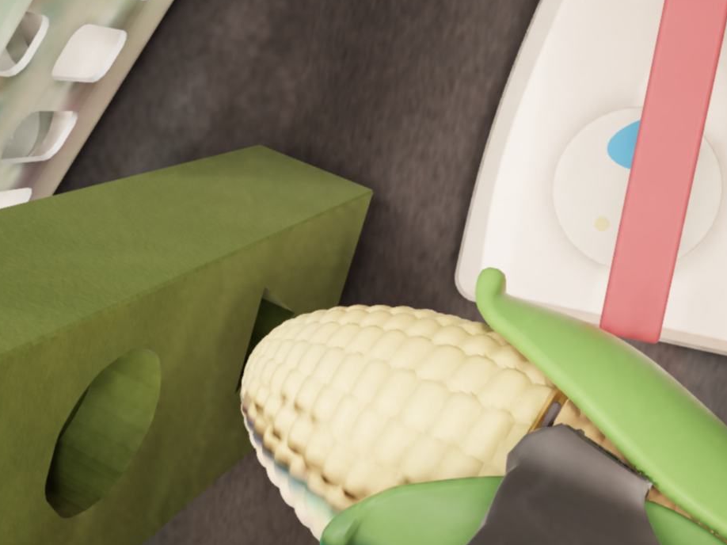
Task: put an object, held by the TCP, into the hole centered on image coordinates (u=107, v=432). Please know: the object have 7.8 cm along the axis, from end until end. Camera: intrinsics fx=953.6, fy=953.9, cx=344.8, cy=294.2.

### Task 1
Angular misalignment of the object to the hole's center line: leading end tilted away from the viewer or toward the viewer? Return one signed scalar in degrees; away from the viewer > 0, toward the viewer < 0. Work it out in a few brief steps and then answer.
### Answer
Leading end at [253, 357]
30 mm back along its center line: [438, 456]
If it were straight, that would be at [444, 447]
The difference has a component of 1.5 px toward the viewer
At about 0.97 px/mm, that's 1.5 / 0.97 = 1.5 mm
Its tail end leans asin(1.5 / 30) = 3° that way, so its leading end points away from the viewer
=> +3
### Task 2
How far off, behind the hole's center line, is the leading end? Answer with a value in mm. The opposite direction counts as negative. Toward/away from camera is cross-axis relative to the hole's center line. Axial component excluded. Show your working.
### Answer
Leading end at [253, 357], hole at [107, 432]
Gap along the axis ≈ 22.0 mm
Pushed straight in, it lands at [127, 298]
Its miss has a component of 45.5 px toward the viewer
Scale that way ≈ 2.81 px/mm
Offset = 45.5 / 2.81 = 16.2 mm
=> -16.2
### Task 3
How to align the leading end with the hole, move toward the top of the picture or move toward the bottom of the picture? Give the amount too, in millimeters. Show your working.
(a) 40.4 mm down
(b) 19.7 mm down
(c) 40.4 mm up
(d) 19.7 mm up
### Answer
Leading end at [253, 357], hole at [107, 432]
Gap along the axis ≈ 22.0 mm
Pushed straight in, it lands at [127, 298]
Its miss has a component of 128.2 px toward the top of the picture
Scale that way ≈ 6.51 px/mm
Offset = 128.2 / 6.51 = 19.7 mm
=> b
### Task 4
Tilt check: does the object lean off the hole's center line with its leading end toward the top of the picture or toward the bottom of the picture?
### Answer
Up
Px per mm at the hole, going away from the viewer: 2.6
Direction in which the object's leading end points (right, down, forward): [-0.85, -0.42, 0.32]
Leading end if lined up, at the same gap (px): [223, 491]
